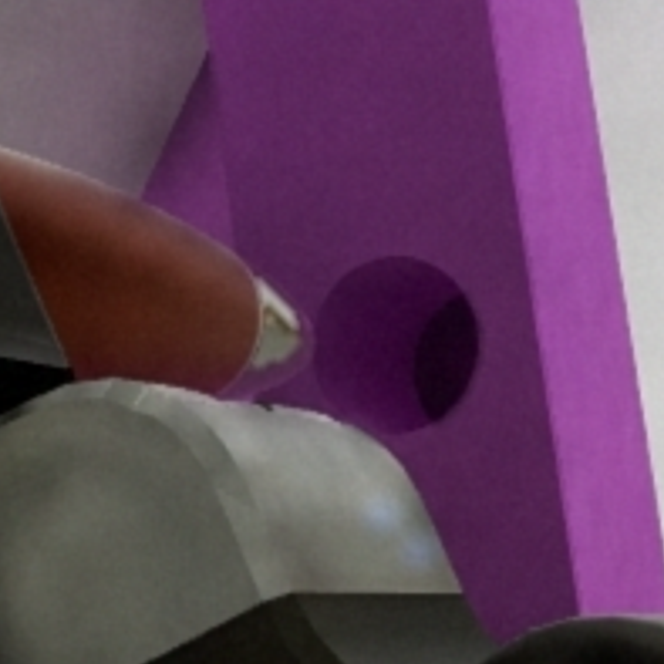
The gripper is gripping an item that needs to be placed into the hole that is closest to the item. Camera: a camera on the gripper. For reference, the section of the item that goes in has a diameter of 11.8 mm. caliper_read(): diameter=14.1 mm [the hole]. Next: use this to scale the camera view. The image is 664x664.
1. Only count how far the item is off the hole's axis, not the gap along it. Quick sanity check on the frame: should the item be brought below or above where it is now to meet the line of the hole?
Above
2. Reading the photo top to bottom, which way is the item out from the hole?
Toward the bottom
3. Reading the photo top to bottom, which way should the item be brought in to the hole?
Toward the top
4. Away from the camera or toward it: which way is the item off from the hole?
toward
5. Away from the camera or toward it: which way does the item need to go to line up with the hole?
away
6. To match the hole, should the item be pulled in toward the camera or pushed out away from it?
Pushed out
